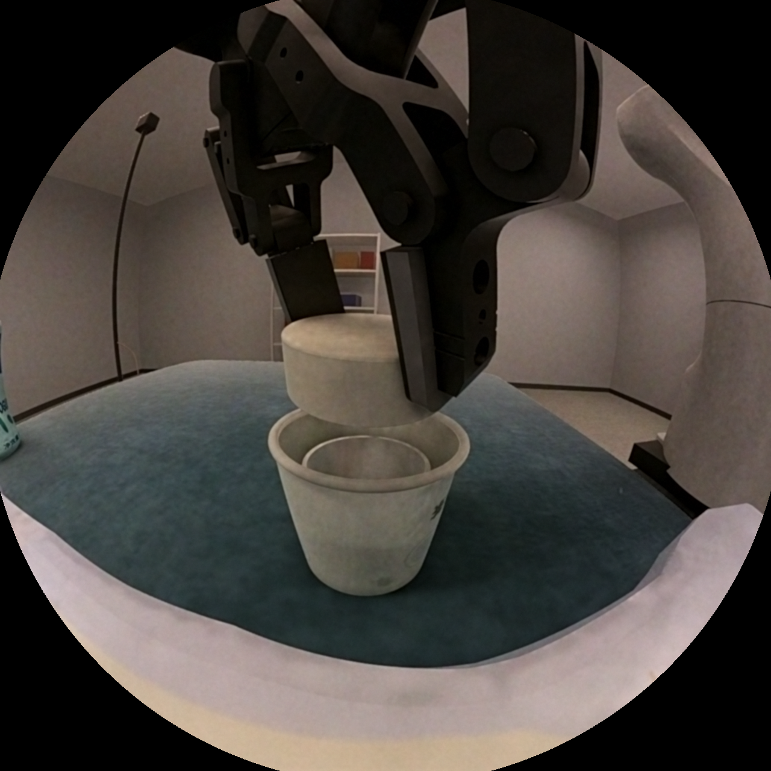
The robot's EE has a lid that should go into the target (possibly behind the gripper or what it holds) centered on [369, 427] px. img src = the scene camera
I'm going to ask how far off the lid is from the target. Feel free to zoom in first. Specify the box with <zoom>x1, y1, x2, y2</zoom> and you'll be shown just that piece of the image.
<zoom>170, 220, 580, 630</zoom>
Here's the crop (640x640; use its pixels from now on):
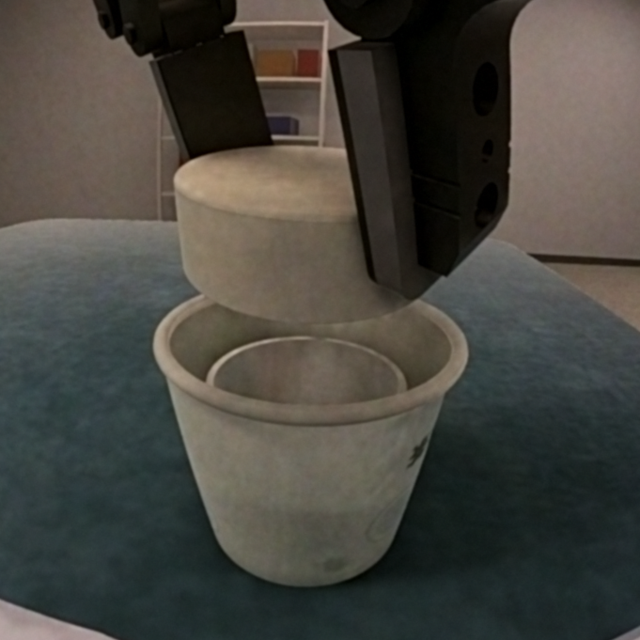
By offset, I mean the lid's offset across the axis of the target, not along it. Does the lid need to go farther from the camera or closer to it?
Farther from the camera, by 4.5 mm.
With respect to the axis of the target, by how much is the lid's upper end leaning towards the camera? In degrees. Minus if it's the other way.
10
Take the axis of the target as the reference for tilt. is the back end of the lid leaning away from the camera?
no
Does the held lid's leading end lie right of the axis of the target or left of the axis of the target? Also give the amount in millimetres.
1.0 mm left
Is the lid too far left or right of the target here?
left
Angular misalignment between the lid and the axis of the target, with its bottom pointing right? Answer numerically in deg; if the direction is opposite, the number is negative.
-1
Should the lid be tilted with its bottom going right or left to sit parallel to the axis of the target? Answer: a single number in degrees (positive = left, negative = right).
-1
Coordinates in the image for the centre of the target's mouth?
[311, 324]
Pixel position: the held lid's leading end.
[308, 256]
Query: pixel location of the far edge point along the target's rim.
[311, 281]
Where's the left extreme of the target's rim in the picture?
[172, 318]
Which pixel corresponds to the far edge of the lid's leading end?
[310, 215]
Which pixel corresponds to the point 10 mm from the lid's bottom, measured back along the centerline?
[310, 211]
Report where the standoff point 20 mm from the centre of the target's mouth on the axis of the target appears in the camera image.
[313, 241]
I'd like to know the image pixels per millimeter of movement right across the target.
4.2
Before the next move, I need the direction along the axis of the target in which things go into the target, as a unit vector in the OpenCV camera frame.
[-0.04, 0.97, 0.25]
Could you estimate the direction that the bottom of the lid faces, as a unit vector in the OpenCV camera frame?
[-0.07, 0.91, 0.41]
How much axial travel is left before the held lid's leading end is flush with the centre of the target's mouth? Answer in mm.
17.6 mm
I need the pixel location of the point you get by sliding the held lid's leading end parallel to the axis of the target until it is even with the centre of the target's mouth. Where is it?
[306, 331]
